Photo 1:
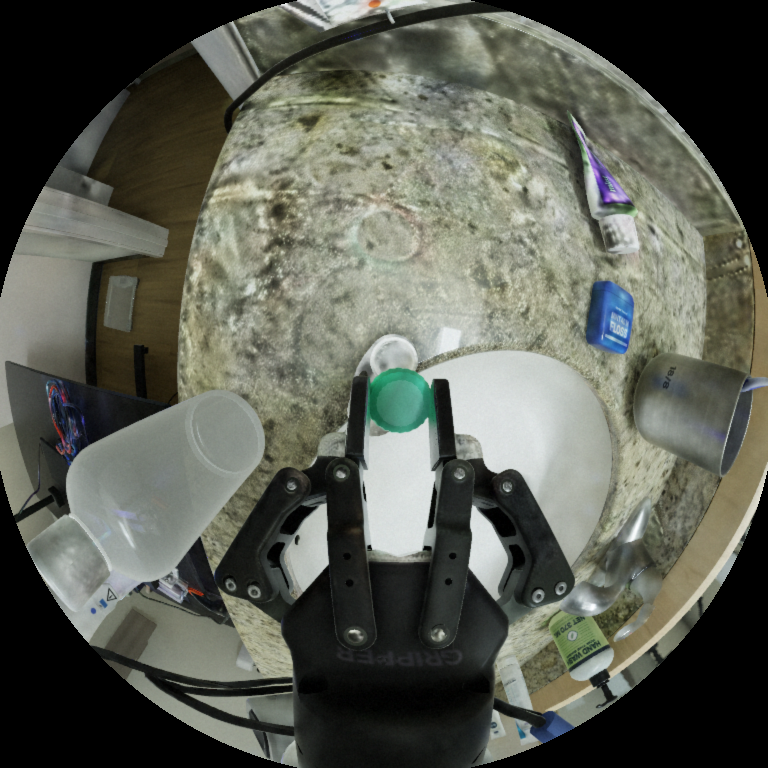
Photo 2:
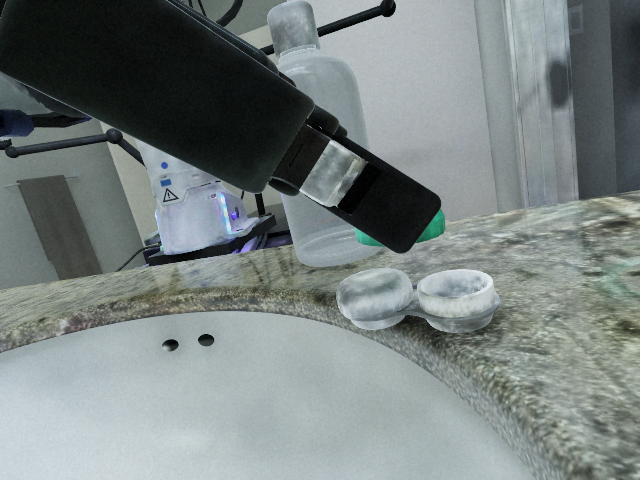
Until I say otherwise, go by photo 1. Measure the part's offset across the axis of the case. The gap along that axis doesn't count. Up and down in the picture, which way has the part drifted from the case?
Down
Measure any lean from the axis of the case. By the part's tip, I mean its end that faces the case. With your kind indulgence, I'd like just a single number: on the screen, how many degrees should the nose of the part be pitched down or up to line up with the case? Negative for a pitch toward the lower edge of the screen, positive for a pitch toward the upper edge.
+3.5°
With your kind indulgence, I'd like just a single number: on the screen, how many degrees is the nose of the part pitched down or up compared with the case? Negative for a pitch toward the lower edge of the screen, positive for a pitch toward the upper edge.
-3.5°
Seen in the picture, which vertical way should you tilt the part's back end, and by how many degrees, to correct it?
Down, 3.5°
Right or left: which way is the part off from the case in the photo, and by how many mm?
Right, 2 mm
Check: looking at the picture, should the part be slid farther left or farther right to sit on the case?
Farther left
